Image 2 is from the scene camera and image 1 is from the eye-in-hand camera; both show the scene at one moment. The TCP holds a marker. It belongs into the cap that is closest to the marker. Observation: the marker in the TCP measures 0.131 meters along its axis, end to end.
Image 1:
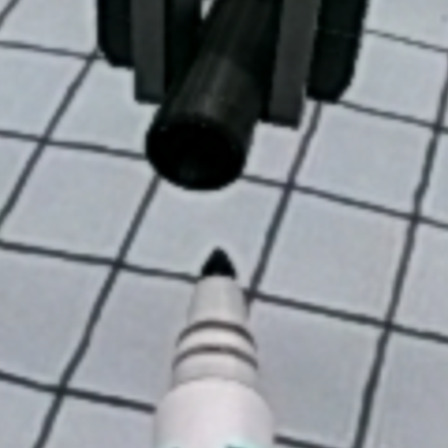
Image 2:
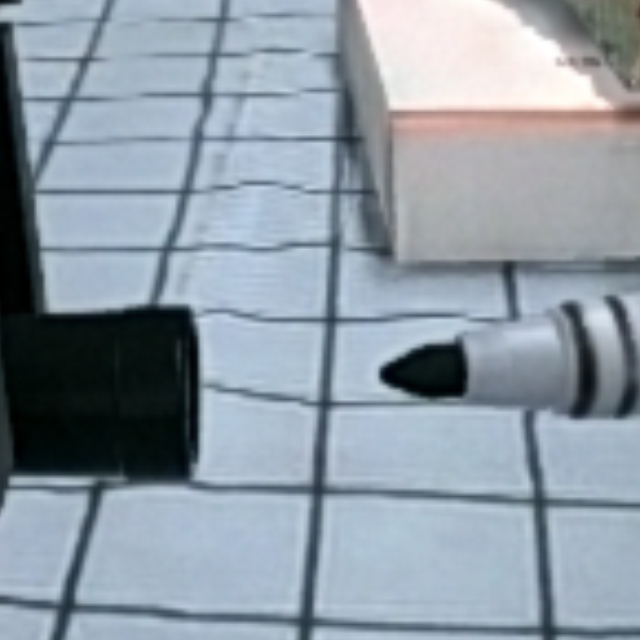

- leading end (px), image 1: (219,250)
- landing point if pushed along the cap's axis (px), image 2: (201,377)
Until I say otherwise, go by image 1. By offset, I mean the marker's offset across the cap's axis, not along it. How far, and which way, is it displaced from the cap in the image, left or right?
8.3 mm right
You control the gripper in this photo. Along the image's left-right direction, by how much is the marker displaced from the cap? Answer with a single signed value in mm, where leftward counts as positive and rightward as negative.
-8.3 mm
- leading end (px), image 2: (380,375)
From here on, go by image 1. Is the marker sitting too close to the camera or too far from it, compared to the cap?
Too far
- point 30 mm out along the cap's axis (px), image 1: (145,283)
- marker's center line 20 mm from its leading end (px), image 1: (215,354)
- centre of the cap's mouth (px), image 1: (193,155)
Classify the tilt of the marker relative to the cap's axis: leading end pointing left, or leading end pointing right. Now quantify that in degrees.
left, 11°
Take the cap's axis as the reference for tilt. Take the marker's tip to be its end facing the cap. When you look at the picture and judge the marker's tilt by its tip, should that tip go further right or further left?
The tip should go further right.
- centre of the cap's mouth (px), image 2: (194,393)
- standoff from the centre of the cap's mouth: 17.4 mm
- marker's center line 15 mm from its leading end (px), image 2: (527,364)
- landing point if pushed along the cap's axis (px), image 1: (242,179)
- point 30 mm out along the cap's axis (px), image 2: (521,389)
